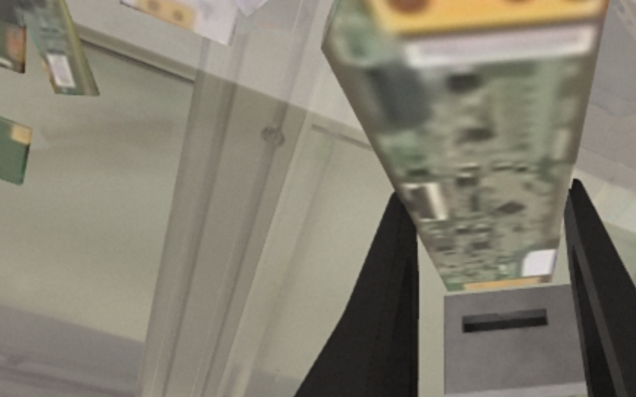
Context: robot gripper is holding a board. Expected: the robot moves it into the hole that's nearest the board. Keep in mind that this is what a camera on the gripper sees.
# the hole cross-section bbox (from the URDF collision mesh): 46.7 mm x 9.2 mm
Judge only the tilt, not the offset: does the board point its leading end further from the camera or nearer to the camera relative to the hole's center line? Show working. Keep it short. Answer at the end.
Leading end at (499, 282)
50 mm back along its center line: (493, 243)
If it were straight, that would be at (490, 223)
The difference has a component of 19.7 px nearer to the camera
At about 2.89 px/mm, that's 19.7 / 2.89 = 6.8 mm
Its rear end leans asin(6.8 / 50) = 8° that way, so its leading end points further from the camera
=> Further
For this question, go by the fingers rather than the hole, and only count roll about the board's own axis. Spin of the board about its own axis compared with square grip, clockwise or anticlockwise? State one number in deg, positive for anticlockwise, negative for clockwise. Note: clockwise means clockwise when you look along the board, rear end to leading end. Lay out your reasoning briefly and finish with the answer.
Across its leading end, its midline runs from (447, 287) to (550, 277)
Square in the fingers, that would run from (447, 286) to (551, 278)
So it's rolled about 1° anticlockwise
=> 1
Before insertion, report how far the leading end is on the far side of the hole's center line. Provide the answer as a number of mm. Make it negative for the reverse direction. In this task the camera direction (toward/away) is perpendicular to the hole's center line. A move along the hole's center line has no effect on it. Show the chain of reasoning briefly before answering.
Leading end at (499, 282), hole at (504, 320)
Gap along the axis ≈ 82.1 mm
Pushed straight in, it lands at (508, 341)
Its miss has a component of 20.7 px nearer to the camera
Scale that way ≈ 1.92 px/mm
Offset = 20.7 / 1.92 = 10.8 mm
=> -10.8
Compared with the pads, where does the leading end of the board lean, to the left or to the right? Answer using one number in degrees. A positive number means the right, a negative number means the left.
0
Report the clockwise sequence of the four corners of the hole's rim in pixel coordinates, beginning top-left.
(461, 316), (546, 308), (548, 325), (462, 333)
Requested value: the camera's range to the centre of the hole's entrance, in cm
28.3 cm
